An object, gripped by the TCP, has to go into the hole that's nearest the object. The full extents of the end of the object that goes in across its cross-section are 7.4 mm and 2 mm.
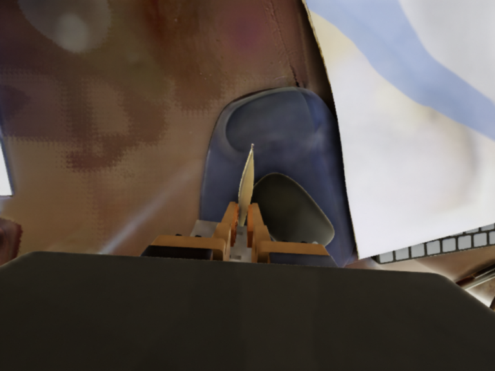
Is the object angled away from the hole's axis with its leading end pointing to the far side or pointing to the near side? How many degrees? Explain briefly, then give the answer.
Leading end at (240, 225)
50 mm back along its center line: (248, 171)
If it were straight, that would be at (248, 174)
The difference has a component of 3.3 px to the far side
At about 0.75 px/mm, that's 3.3 / 0.75 = 4.4 mm
Its tail end leans asin(4.4 / 50) = 5° that way, so its leading end points to the near side
So: 5° to the near side
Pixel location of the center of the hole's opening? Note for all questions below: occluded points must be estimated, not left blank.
(238, 233)
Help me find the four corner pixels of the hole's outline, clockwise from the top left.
(233, 231), (243, 232), (243, 235), (233, 234)
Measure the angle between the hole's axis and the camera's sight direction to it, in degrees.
38
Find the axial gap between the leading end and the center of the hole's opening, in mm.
9.6
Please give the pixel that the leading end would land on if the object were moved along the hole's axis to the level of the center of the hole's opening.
(239, 233)
